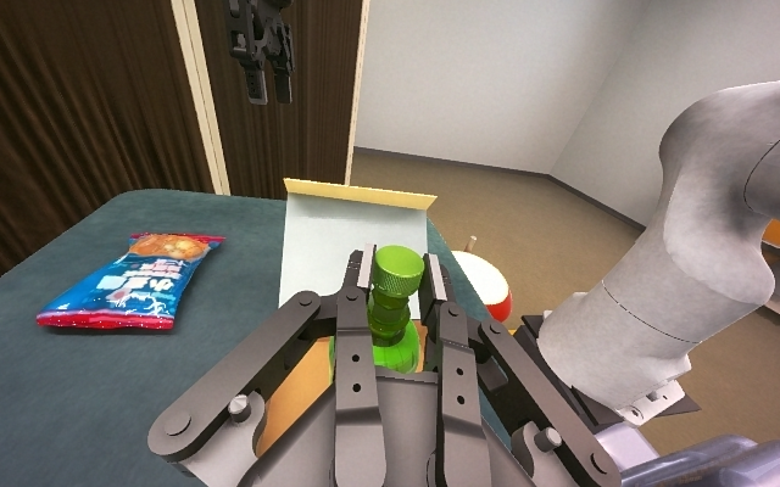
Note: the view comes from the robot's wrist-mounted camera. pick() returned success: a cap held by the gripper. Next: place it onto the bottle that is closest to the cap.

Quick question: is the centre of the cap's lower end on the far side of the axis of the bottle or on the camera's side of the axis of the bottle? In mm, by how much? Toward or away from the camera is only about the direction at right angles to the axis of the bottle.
1.7 mm to the far side
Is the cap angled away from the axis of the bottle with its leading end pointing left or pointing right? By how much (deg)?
1° right
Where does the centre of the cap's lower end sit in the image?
[394, 279]
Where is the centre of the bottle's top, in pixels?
[390, 295]
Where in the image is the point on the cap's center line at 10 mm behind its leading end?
[398, 266]
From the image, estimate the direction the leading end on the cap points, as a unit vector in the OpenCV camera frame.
[-0.19, 0.81, 0.55]
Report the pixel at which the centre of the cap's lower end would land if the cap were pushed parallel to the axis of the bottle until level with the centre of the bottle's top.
[390, 293]
